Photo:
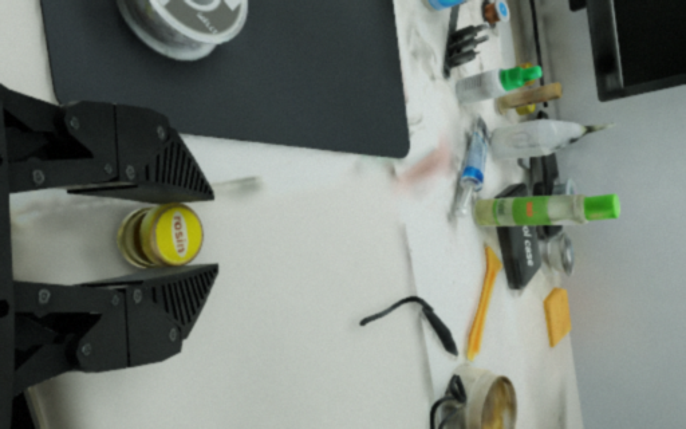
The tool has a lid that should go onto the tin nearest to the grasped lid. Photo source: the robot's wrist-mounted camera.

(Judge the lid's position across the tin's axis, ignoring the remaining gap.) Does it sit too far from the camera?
Yes.
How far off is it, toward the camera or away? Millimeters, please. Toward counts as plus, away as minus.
-2 mm
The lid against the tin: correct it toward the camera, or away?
toward the camera
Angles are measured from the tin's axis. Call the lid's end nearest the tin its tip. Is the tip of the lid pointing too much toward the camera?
Yes
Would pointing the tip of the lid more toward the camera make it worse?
Yes
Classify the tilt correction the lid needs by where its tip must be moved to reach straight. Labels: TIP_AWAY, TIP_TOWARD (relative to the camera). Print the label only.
TIP_AWAY
